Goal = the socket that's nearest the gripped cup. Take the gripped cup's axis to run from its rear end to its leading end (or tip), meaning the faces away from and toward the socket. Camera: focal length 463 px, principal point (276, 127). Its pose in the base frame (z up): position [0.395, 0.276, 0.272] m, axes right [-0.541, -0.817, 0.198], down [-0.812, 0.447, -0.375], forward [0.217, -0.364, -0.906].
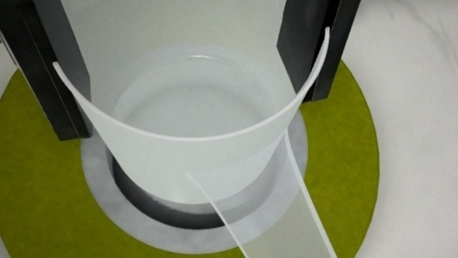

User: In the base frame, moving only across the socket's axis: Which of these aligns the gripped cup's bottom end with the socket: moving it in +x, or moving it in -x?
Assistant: -x
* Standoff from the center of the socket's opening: 6 mm
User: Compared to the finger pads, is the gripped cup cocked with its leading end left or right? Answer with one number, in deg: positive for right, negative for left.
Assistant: 0
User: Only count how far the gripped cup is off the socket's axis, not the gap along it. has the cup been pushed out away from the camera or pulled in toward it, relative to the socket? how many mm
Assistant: pushed out away from the camera, 2 mm
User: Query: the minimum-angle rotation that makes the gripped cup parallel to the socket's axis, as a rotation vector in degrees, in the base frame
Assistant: [2, -2, 0]
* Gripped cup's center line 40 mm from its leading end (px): (193, 38)
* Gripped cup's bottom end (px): (195, 124)
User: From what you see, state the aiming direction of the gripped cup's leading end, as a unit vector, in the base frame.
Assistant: [-0.04, -0.03, -1.00]
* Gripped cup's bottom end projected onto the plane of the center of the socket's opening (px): (194, 132)
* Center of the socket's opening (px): (199, 139)
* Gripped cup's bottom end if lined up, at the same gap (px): (201, 131)
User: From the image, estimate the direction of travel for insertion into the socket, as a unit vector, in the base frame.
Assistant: [0.00, 0.00, -1.00]
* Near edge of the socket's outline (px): (189, 229)
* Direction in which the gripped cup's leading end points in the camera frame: [-0.15, 0.39, 0.91]
